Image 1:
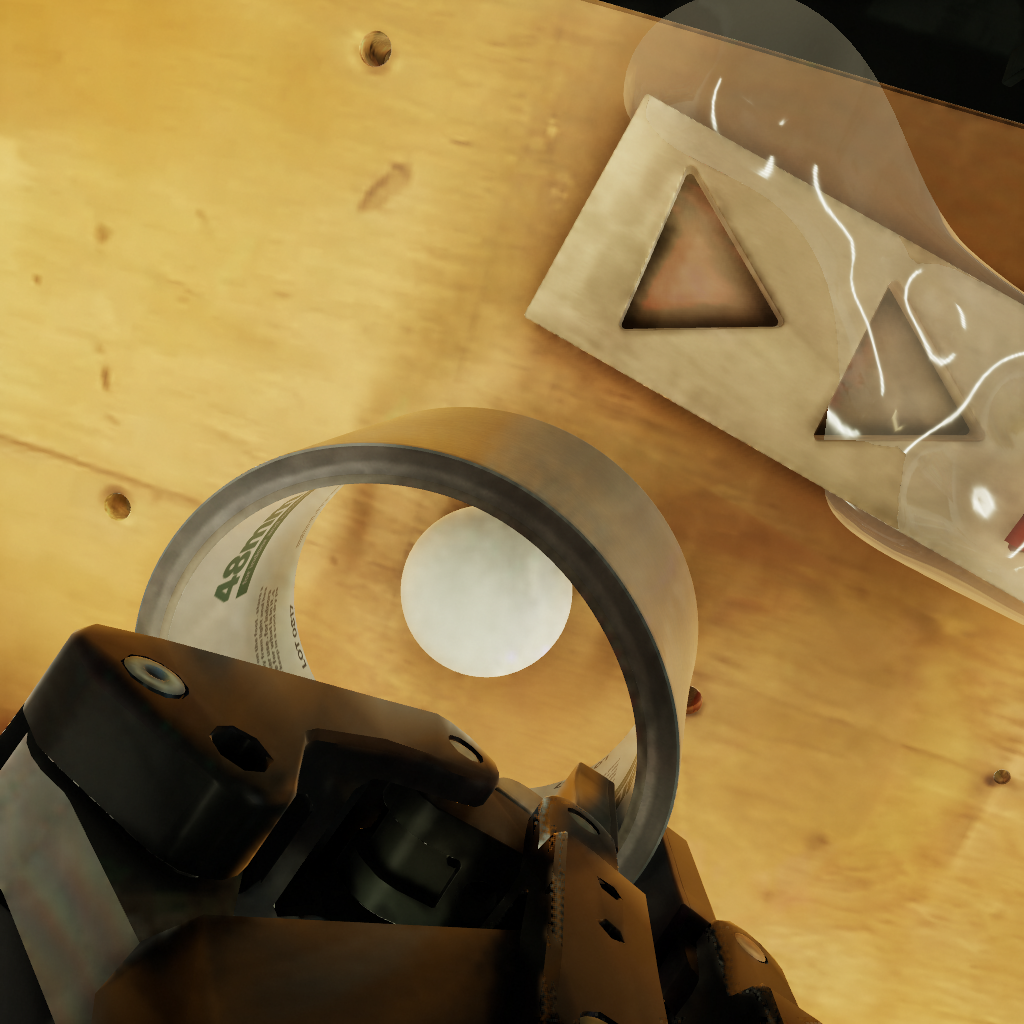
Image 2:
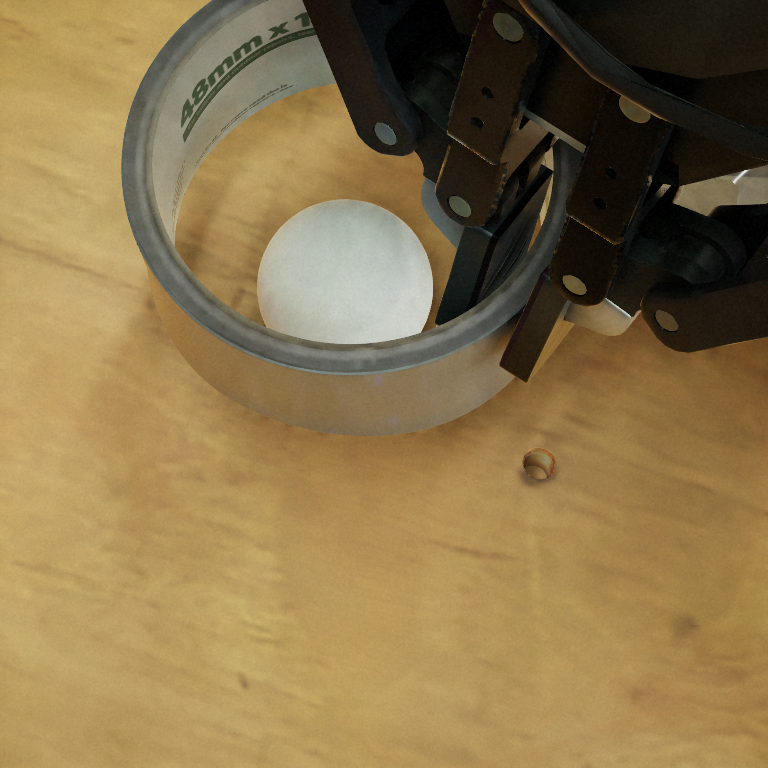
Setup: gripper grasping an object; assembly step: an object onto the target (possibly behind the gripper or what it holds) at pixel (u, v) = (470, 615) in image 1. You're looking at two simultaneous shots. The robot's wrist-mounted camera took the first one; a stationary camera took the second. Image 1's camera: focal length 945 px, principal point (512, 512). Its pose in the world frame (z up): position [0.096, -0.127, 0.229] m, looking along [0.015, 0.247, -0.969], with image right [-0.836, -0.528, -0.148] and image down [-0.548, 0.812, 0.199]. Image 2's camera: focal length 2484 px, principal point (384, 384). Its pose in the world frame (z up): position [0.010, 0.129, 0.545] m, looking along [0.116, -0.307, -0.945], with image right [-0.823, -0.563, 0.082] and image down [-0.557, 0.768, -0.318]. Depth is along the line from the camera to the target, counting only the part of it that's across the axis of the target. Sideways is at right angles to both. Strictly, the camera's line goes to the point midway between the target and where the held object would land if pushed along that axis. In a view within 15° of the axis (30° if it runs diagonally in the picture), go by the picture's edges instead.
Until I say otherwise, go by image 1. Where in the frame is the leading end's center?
(470, 617)
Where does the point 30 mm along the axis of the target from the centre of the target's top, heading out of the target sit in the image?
(439, 666)
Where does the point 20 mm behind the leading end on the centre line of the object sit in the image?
(439, 651)
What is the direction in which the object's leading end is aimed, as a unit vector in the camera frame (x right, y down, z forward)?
[0.25, -0.21, 0.94]
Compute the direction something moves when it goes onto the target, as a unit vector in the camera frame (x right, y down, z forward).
[0.15, -0.20, 0.97]
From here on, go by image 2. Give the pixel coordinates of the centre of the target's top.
(350, 256)
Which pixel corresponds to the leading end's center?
(358, 239)
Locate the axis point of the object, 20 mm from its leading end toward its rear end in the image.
(355, 205)
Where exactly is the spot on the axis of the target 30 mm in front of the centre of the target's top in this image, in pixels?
(360, 203)
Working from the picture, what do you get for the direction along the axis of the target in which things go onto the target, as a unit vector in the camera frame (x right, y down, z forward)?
[-0.08, 0.32, 0.94]
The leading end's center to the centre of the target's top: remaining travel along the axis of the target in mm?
5.9 mm
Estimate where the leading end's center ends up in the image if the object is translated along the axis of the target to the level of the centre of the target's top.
(356, 249)
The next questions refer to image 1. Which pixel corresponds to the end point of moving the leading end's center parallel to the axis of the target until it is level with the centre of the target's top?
(476, 609)
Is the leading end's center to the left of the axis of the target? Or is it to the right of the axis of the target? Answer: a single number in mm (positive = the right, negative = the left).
+0.2
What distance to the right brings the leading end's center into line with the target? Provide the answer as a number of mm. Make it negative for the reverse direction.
-0.2
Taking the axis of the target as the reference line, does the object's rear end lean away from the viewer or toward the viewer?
away
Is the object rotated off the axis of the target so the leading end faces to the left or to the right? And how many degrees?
4.5 degrees right
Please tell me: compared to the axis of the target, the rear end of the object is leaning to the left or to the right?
left
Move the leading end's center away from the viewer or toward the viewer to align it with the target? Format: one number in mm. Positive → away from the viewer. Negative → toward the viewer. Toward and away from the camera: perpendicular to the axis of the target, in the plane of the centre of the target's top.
+1.9
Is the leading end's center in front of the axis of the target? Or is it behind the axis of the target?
in front
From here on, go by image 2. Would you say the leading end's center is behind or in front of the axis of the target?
behind
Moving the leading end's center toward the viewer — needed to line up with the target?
yes
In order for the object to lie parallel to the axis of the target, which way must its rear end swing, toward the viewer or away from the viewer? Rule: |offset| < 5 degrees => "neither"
neither
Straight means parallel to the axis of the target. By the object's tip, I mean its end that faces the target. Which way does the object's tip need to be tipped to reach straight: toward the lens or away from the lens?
Toward the lens, by 1.9°.
